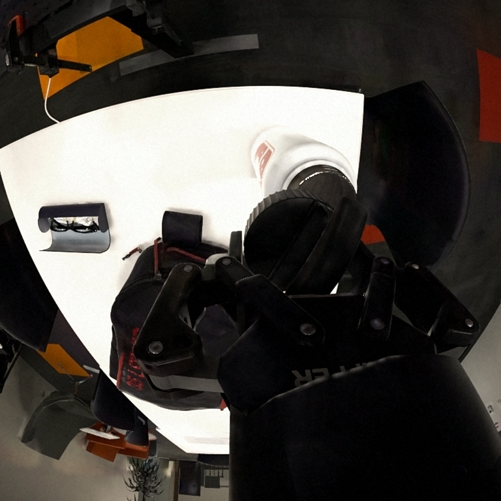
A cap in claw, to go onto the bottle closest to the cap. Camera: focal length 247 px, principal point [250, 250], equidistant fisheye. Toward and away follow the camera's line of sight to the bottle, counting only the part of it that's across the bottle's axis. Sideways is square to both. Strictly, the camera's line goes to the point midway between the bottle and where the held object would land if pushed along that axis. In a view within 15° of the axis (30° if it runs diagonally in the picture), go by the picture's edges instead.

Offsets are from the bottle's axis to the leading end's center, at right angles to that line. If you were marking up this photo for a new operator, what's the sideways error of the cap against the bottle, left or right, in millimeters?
Left, 33 mm

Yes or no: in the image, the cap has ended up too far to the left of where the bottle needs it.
Yes

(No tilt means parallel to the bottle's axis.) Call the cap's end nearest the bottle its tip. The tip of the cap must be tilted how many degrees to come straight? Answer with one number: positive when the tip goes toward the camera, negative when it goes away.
+5°

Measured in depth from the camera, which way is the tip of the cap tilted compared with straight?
Away from the camera

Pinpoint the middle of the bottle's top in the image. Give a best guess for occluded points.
[324, 205]

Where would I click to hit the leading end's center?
[292, 234]

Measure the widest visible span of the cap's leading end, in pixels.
94 px

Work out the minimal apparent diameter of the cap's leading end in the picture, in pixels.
84 px

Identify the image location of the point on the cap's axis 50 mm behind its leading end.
[306, 273]

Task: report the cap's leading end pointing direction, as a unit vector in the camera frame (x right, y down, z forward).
[-0.02, -0.48, 0.88]

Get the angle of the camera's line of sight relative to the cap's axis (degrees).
27°

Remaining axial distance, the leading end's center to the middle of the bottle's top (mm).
23 mm

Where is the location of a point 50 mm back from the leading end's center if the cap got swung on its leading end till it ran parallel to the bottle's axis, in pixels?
[309, 278]

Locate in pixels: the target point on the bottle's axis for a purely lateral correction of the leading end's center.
[334, 217]

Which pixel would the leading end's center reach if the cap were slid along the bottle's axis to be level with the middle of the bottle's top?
[286, 220]
